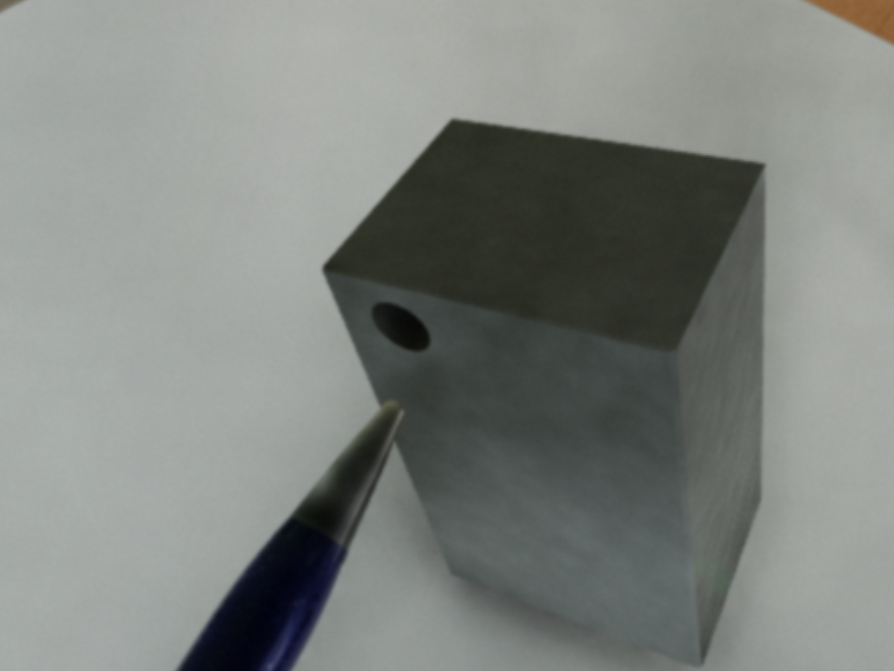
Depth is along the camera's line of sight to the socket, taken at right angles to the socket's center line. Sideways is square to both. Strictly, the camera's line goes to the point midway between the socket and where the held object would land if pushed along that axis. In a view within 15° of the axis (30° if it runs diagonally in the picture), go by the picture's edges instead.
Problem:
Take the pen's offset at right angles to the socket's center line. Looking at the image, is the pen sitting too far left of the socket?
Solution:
No

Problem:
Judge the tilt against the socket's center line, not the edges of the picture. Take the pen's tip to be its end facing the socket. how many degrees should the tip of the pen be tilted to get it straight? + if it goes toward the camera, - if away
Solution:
-12.6°

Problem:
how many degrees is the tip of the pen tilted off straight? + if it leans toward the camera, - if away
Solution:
+12.6°
